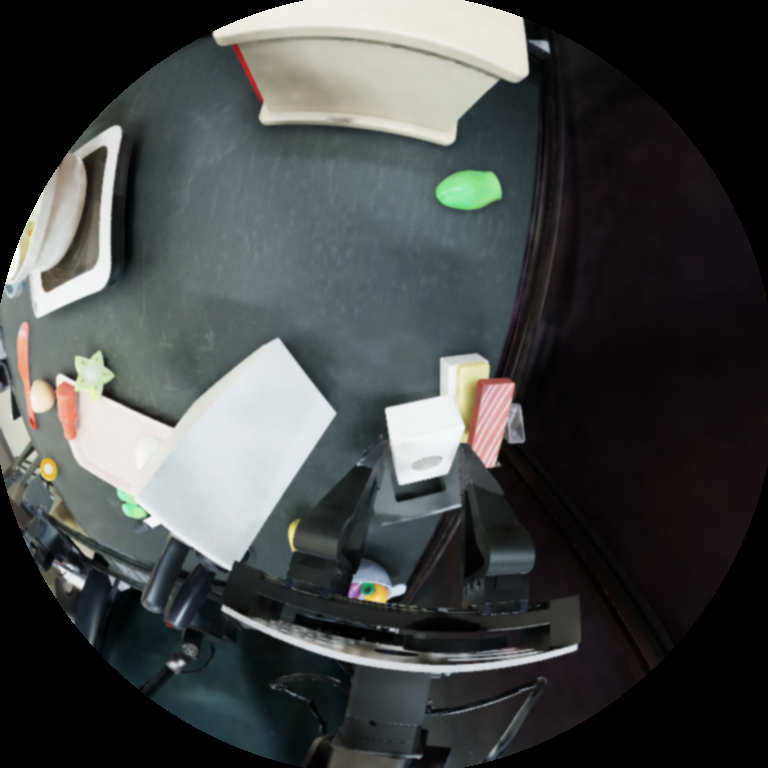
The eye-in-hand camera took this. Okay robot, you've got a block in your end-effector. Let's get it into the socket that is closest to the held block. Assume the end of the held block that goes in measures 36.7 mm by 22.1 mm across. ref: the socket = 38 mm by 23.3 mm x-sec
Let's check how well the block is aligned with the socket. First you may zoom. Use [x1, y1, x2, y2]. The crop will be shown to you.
[350, 390, 490, 530]
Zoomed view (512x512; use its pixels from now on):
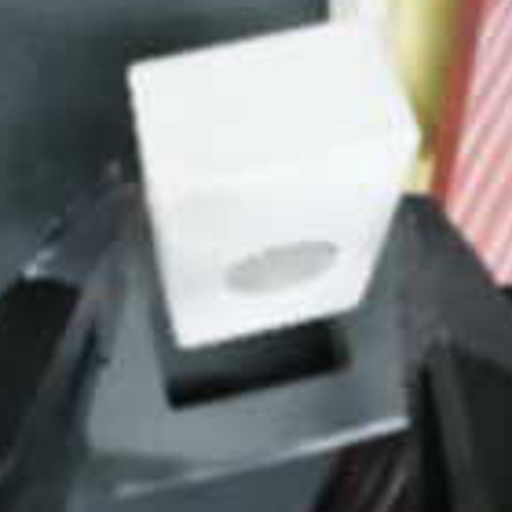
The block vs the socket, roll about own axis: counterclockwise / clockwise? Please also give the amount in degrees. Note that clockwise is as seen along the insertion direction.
clockwise, 0.6 degrees
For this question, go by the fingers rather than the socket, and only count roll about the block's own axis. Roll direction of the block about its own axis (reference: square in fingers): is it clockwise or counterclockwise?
counterclockwise
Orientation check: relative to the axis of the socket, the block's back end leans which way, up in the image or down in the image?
up
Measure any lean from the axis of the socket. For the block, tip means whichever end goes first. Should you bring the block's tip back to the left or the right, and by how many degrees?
The left, 3.2°
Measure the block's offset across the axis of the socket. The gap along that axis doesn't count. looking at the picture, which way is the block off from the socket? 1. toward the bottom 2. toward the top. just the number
2
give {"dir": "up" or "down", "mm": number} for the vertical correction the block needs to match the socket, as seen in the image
{"dir": "down", "mm": 9.9}
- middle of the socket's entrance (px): [249, 335]
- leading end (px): [257, 279]
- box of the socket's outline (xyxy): [144, 260, 354, 411]
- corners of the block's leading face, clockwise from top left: [155, 249], [330, 209], [361, 307], [178, 351]
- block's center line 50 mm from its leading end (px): [267, 167]
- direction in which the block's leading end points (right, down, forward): [0.08, 0.61, 0.79]
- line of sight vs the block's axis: 20.3 degrees
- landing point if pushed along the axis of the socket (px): [254, 288]
